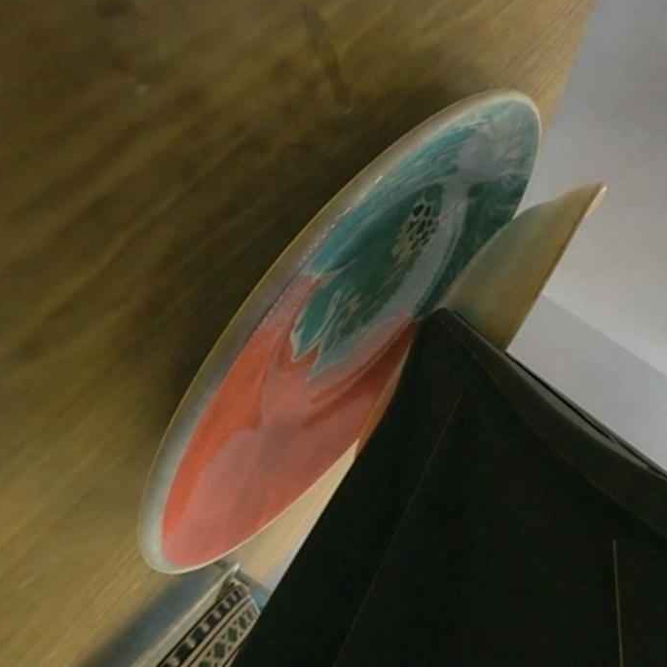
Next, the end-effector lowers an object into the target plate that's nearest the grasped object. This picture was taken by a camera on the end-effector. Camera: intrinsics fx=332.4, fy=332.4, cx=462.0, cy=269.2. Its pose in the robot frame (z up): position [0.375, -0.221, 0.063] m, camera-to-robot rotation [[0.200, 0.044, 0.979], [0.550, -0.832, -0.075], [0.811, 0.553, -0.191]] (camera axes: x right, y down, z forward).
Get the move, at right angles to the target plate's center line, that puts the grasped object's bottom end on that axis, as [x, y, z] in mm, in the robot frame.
[-26.4, -2.8, 0.0]
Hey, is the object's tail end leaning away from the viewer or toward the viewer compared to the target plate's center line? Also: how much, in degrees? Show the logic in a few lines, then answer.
If it were straight, the object would be seen about 82° from end-on
It's seen about 83° from end-on
Its tail end leans 83 - 82 = 1° away from the viewer, so its leading end points toward the viewer
Final answer: Away, 1°
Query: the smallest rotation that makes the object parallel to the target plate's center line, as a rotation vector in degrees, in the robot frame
[0, 0, 0]
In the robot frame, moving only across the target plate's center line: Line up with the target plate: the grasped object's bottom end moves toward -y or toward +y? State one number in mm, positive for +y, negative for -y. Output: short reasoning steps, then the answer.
Move toward the bottom of the picture ≈ 9.3 mm, along [-0.25, -0.97, 0.00]
Move away from the viewer ≈ -24.9 mm, along [0.97, -0.25, 0.00]
y: 9.3 × -0.97 + -24.9 × -0.25 = -2.8 mm
Final answer: -2.8
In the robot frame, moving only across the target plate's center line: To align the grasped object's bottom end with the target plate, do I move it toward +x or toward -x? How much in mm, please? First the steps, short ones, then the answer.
Move toward the bottom of the picture ≈ 9.3 mm, along [-0.25, -0.97, 0.00]
Move away from the viewer ≈ -24.9 mm, along [0.97, -0.25, 0.00]
x: 9.3 × -0.25 + -24.9 × 0.97 = -26.5 mm
Final answer: -x, 26.5 mm
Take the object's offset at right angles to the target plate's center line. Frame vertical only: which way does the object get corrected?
Toward the bottom
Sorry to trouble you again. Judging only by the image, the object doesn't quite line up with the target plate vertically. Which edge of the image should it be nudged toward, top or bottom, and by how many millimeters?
Bottom, 9.3 mm
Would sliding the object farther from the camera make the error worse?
Yes
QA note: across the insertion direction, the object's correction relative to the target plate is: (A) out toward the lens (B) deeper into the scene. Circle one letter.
A
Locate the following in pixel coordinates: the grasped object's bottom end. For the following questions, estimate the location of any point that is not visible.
(450, 322)
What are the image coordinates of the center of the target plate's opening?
(415, 320)
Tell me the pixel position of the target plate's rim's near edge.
(310, 262)
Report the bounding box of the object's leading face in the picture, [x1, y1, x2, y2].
[362, 218, 517, 432]
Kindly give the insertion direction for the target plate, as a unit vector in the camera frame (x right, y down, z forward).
[-0.81, -0.55, 0.19]
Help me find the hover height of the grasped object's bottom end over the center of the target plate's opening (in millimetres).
11.2 mm
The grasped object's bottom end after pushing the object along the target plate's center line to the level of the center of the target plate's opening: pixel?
(434, 311)
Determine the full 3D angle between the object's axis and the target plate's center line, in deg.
0°
